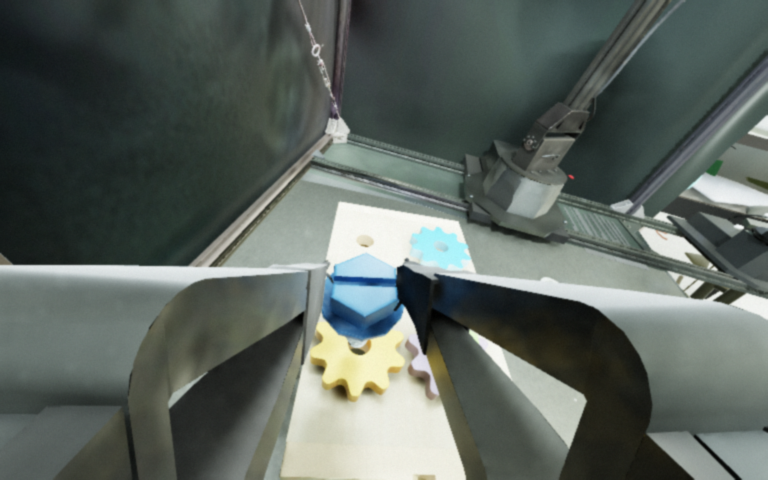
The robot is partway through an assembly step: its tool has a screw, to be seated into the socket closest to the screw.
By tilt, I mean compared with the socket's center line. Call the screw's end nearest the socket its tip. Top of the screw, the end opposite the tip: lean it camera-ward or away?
Away
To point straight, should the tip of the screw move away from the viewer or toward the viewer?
toward
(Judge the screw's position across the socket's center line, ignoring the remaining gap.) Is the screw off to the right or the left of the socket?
It's off to the left.
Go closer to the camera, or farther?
Farther.
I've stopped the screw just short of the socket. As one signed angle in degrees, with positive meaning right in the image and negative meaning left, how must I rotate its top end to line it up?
2°
